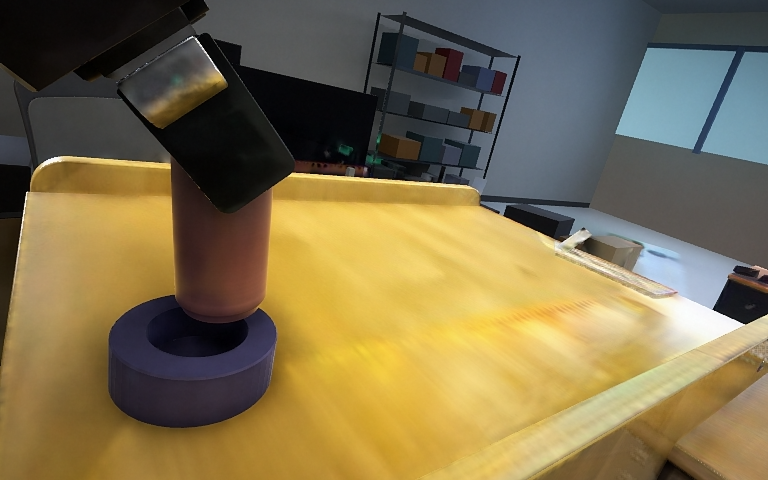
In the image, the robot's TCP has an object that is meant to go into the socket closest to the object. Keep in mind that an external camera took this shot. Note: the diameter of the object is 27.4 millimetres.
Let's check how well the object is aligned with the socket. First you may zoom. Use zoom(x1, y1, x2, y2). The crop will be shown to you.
zoom(100, 150, 370, 420)
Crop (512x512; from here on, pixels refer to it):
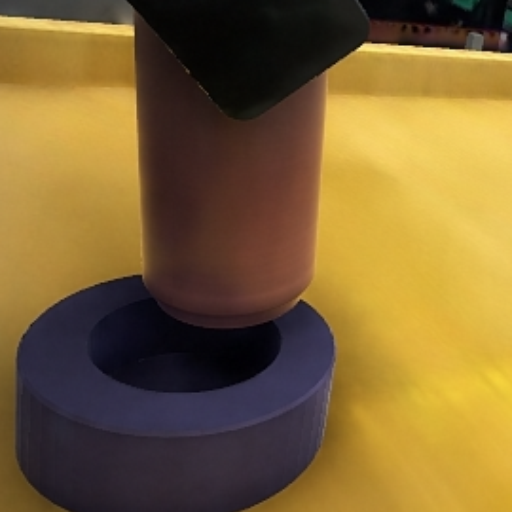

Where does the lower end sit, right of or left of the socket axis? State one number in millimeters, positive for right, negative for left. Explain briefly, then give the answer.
Lower end at [231, 287], socket at [188, 338]
Gap along the axis ≈ 4.2 mm
Pushed straight in, it lands at [229, 308]
Its miss has a component of 37.3 px right
Scale that way ≈ 6.44 px/mm
Offset = 37.3 / 6.44 = 5.8 mm
So: 5.8

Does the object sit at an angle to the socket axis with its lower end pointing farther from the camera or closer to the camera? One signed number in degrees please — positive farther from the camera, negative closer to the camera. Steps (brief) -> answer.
If it were straight, the object would be seen about 61° from end-on
It's seen about 57° from end-on
Its back end leans 61 - 57 = 4° closer to the camera, so its lower end points farther from the camera
So: 4

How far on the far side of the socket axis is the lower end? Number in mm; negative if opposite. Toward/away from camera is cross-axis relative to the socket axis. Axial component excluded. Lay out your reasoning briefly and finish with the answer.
Lower end at [231, 287], socket at [188, 338]
Gap along the axis ≈ 4.2 mm
Pushed straight in, it lands at [229, 308]
Its miss has a component of 30.9 px farther from the camera
Scale that way ≈ 3.21 px/mm
Offset = 30.9 / 3.21 = 9.6 mm
So: 9.6

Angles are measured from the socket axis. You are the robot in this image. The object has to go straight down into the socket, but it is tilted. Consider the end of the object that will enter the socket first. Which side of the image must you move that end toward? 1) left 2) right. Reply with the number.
1

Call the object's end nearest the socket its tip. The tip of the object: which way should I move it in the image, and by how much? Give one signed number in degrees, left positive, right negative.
4°
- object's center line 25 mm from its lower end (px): [233, 155]
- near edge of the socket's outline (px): [181, 393]
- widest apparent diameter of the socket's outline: 195 px
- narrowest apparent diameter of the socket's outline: 99 px
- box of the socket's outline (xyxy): [86, 294, 281, 393]
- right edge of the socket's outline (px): [281, 340]
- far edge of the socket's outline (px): [194, 294]
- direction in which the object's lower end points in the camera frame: [-0.17, 0.90, 0.40]
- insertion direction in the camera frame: [-0.21, 0.93, 0.31]
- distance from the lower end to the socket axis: 11.2 mm
